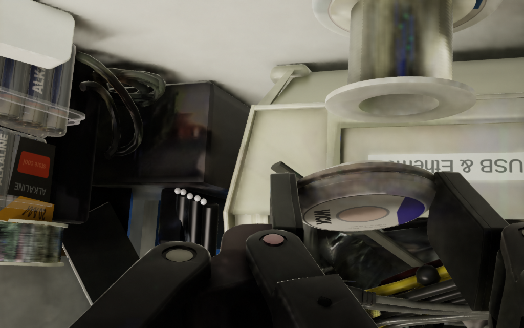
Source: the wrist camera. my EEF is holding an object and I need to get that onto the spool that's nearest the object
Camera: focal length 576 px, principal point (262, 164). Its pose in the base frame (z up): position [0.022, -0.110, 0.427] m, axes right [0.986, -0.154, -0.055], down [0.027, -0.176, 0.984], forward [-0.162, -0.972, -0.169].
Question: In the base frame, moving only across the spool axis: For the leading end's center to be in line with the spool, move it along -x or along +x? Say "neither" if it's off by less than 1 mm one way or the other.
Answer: +x

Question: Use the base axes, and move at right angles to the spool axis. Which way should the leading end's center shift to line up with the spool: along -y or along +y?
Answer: +y

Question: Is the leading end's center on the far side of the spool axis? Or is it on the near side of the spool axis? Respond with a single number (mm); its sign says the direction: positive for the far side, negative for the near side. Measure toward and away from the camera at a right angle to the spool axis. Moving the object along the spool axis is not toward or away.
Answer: +2.3

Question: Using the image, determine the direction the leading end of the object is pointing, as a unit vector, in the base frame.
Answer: [-0.11, -0.21, -0.97]

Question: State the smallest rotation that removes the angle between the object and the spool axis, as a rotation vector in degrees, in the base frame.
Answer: [12, -6, 0]

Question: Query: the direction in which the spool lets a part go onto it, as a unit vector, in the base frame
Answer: [0.00, 0.00, -1.00]

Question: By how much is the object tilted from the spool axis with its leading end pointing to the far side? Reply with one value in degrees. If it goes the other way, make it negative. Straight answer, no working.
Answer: +12

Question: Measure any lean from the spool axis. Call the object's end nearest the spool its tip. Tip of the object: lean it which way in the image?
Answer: Right

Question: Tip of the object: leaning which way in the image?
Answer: Left

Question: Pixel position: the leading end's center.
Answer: (360, 177)

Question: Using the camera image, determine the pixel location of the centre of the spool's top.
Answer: (397, 105)

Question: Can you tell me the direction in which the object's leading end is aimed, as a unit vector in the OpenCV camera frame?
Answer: [-0.02, -0.92, 0.39]

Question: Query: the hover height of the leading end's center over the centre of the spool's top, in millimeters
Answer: 21.5 mm

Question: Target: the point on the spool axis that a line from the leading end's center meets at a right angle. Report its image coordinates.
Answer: (396, 177)
